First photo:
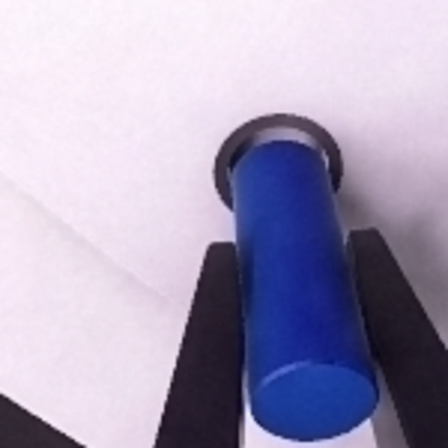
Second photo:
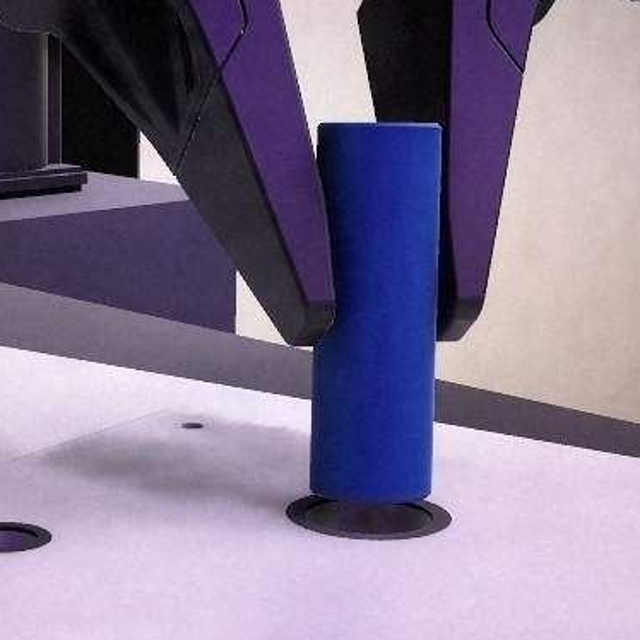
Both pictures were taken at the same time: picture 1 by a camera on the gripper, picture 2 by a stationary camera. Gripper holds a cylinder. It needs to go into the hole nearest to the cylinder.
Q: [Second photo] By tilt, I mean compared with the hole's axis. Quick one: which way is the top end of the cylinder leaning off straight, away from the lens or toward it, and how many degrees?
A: Away from the lens, 6°

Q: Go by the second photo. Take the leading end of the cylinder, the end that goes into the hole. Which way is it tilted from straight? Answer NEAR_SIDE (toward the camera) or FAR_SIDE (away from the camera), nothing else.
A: NEAR_SIDE

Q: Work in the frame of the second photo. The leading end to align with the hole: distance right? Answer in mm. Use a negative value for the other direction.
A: -0.2

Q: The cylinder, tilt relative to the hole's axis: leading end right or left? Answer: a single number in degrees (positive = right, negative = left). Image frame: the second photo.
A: 1

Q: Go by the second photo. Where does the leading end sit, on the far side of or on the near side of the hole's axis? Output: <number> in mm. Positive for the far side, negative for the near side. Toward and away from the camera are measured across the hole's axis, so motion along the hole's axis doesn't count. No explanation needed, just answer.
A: -0.4
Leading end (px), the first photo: (280, 178)
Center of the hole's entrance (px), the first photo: (278, 172)
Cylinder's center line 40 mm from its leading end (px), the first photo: (306, 353)
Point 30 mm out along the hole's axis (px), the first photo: (301, 274)
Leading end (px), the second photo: (370, 493)
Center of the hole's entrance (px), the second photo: (368, 514)
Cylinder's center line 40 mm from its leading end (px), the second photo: (377, 193)
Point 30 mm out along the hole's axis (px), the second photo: (375, 294)
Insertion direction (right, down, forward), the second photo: [-0.01, 0.98, 0.20]
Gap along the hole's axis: 3.1 mm
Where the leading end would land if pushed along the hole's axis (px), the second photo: (369, 515)
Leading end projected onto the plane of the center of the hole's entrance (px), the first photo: (278, 169)
